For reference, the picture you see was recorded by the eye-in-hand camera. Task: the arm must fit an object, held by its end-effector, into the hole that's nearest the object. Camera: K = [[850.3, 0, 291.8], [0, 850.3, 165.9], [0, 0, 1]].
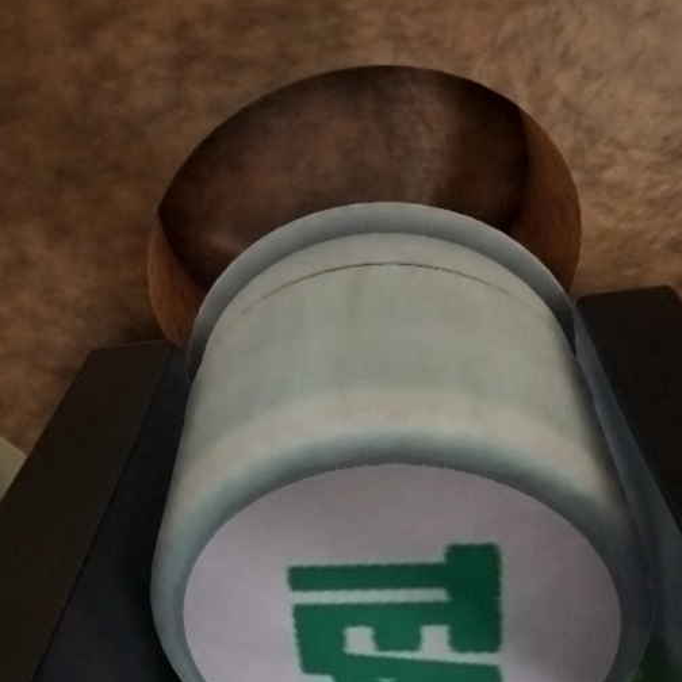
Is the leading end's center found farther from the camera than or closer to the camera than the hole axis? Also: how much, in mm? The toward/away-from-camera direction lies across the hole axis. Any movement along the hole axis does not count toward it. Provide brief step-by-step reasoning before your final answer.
Leading end at (383, 378), hole at (367, 269)
Gap along the axis ≈ 7.5 mm
Pushed straight in, it lands at (368, 321)
Its miss has a component of 50.3 px farther from the camera
Scale that way ≈ 8.9 px/mm
Offset = 50.3 / 8.9 = 5.7 mm
Final answer: farther, 5.7 mm
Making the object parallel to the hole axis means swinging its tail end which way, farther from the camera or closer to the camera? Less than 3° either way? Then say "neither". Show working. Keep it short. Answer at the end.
Leading end at (383, 378)
20 mm back along its center line: (395, 580)
If it were straight, that would be at (442, 598)
The difference has a component of 24.6 px closer to the camera
At about 10.12 px/mm, that's 24.6 / 10.12 = 2.4 mm
Its tail end leans asin(2.4 / 20) = 7° that way, so its leading end points farther from the camera
Final answer: farther
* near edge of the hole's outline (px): (314, 74)
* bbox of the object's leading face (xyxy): [188, 201, 585, 525]
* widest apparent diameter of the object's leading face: 397 px
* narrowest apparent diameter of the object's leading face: 323 px
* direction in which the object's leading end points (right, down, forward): [0.06, -0.40, 0.92]
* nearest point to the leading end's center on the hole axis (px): (383, 323)
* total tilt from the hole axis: 10°
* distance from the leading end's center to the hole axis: 5.8 mm
